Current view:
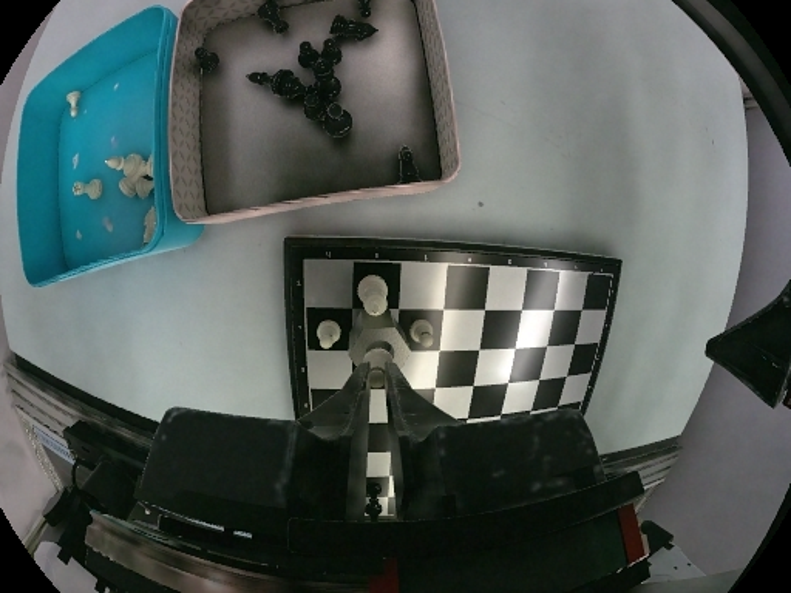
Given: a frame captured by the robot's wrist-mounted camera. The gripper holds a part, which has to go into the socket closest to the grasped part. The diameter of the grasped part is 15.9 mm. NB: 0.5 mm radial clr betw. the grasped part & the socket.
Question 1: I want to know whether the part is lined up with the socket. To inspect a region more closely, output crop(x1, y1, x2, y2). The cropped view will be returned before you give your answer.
crop(300, 260, 460, 420)
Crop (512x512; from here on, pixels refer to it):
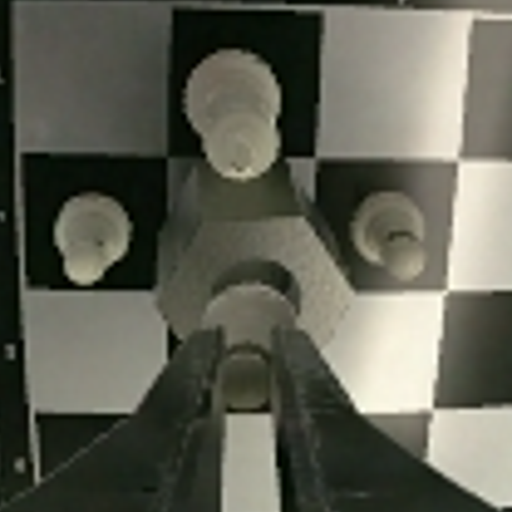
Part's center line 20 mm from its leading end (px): (244, 380)
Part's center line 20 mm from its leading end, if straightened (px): (260, 388)
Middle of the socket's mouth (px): (256, 301)

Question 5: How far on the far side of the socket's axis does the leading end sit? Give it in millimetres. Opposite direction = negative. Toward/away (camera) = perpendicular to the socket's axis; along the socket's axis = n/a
-3.6

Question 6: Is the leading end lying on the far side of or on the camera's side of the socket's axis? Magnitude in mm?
Camera's side, 3.6 mm

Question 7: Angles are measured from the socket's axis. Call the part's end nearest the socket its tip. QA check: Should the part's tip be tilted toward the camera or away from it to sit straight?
The tip should be tilted 5° toward the camera.

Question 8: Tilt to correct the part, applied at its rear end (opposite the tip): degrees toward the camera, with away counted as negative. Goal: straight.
-5°
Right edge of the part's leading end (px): (299, 322)
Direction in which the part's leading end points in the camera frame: [0.00, -0.17, 0.98]
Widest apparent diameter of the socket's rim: 93 px
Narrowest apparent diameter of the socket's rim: 84 px

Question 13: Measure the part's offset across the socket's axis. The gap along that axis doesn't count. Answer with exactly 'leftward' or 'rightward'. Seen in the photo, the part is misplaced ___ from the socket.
leftward

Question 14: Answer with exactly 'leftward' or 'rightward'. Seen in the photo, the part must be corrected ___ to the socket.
rightward
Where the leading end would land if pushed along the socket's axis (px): (244, 284)
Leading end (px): (251, 328)
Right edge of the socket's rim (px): (302, 294)

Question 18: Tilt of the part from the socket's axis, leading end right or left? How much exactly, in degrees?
Right, 6 deg
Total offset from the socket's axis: 4.0 mm
